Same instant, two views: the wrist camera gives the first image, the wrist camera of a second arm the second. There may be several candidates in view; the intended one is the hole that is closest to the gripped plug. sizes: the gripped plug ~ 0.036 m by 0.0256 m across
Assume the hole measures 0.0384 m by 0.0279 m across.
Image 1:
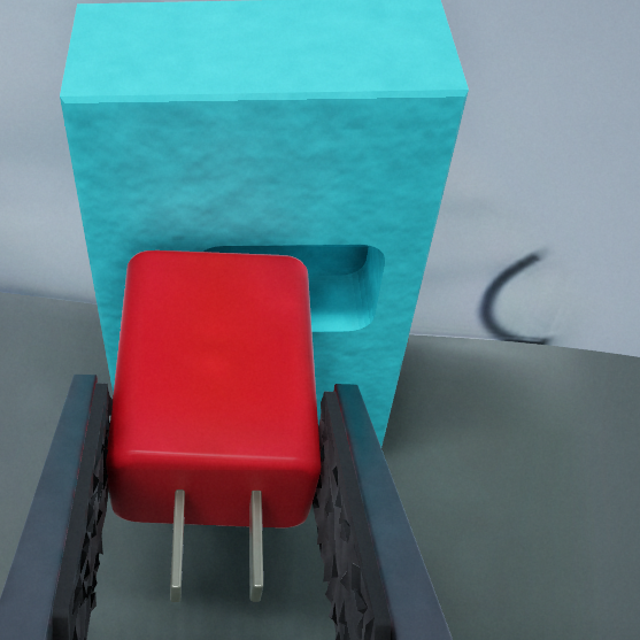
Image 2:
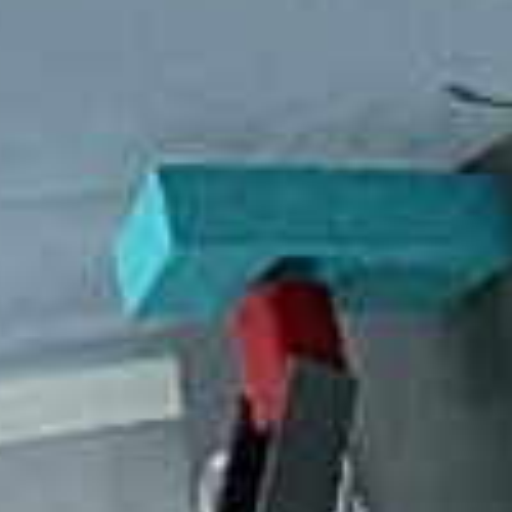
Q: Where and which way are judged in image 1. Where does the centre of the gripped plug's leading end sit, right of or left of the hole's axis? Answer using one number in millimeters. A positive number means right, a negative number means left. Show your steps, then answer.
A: Leading end at (216, 289), hole at (287, 290)
Gap along the axis ≈ 1.9 mm
Pushed straight in, it lands at (216, 282)
Its miss has a component of 71.5 px left
Scale that way ≈ 4.79 px/mm
Offset = 71.5 / 4.79 = 14.9 mm
Final answer: -14.9
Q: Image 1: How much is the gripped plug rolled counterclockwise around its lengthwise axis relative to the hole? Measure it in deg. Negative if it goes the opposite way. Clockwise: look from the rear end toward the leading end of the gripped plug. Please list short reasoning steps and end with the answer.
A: Across its leading end, its midline runs from (129, 286) to (302, 293)
Matched to the hole, that would run from (130, 289) to (302, 290)
So it's rolled about 3° clockwise
Final answer: -3
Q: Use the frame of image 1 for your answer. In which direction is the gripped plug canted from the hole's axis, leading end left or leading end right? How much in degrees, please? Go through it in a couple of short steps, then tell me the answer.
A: Leading end at (216, 289)
50 mm back along its center line: (211, 516)
If it were straight, that would be at (216, 514)
The difference has a component of 5.3 px left
At about 5.89 px/mm, that's 5.3 / 5.89 = 0.9 mm
Its rear end leans asin(0.9 / 50) = 1° that way, so its leading end points right
Final answer: Right, 1 degree
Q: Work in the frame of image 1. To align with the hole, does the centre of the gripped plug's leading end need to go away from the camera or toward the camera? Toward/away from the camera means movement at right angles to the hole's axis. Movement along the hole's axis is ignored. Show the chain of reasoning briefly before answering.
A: Image 1: leading end at (216, 289), hole at (287, 290)
Image 2: leading end at (280, 295), hole at (301, 275)
Let g be the gap along the axis, d the offset away from image 1's camera, and s the offset to the right in image 1
s ≈ -14.9 mm
In image 1 it looks -1.2 mm out along the axis: 0.76 g + 0.65 d + 0.03 s = -1.2
In image 2 it looks -8.5 mm across the axis (right is positive): 0.93 d + 0.36 s = -8.5
Solving: g = 1.9 mm, d = -3.4 mm
Final answer: Away
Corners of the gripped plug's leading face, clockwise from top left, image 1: (127, 245), (309, 252), (295, 329), (131, 323)
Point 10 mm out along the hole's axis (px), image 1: (290, 328)
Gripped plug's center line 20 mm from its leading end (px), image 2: (291, 348)
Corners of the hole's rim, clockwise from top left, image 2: (279, 254), (360, 255), (320, 294), (244, 295)
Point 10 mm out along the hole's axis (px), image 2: (306, 302)
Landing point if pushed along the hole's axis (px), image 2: (279, 290)
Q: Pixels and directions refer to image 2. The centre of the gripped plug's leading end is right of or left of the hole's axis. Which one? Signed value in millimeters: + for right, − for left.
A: -8.4
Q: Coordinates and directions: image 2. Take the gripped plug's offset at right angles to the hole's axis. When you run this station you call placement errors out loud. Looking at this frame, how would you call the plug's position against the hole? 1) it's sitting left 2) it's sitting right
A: 1
